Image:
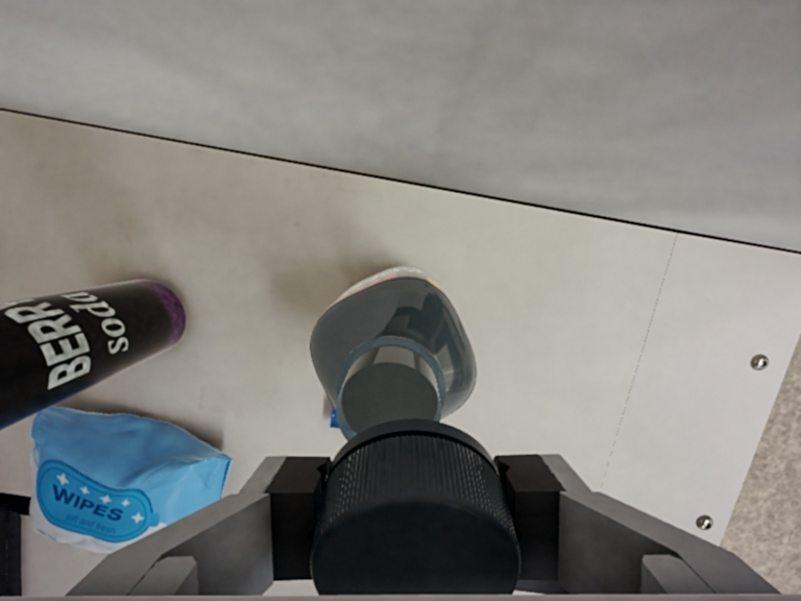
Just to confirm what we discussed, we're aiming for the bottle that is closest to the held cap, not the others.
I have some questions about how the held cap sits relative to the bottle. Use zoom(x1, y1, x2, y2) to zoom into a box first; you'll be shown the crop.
zoom(180, 271, 510, 601)
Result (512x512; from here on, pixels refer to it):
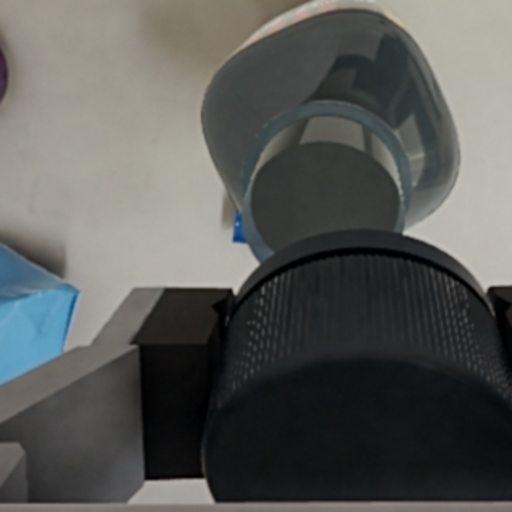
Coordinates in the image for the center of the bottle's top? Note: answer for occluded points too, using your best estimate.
[323, 219]
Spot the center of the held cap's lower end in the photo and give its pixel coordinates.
[360, 339]
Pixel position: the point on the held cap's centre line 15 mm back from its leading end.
[364, 442]
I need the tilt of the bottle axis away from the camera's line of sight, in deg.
27°
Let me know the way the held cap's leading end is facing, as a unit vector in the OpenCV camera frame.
[0.00, -0.35, 0.94]
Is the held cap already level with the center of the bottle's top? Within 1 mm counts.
no
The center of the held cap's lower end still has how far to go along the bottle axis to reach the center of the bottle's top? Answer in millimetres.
31.1 mm
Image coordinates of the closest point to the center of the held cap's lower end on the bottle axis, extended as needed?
[312, 321]
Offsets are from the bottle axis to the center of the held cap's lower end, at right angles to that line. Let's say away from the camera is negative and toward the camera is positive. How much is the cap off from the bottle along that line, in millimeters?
-2.5 mm
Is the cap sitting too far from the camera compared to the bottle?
Yes
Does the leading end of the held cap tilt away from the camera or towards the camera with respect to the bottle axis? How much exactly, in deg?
towards, 10°
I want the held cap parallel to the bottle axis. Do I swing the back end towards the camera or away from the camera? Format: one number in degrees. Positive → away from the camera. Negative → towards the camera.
-10
